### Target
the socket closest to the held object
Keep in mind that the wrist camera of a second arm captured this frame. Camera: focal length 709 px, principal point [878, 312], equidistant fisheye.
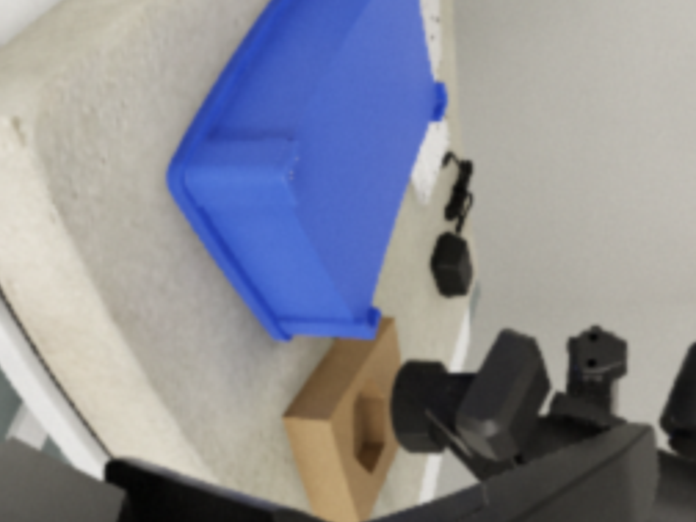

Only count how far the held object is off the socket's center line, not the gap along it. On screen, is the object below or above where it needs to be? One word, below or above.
above

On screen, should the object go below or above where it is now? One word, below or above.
below

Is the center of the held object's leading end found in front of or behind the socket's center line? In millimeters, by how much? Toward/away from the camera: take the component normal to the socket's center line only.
Hard to tell from this view: probably between 2 mm behind and 23 mm behind. I'd look again from closer, or from another side.

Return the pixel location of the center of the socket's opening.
[369, 425]

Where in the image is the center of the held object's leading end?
[403, 406]

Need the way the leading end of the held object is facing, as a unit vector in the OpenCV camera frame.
[-0.96, -0.02, -0.30]

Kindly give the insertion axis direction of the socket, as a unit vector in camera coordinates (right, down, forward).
[-0.95, -0.05, -0.30]

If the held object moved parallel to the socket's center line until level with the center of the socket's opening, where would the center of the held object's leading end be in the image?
[374, 404]

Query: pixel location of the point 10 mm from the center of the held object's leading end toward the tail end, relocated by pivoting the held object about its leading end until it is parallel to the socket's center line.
[417, 407]
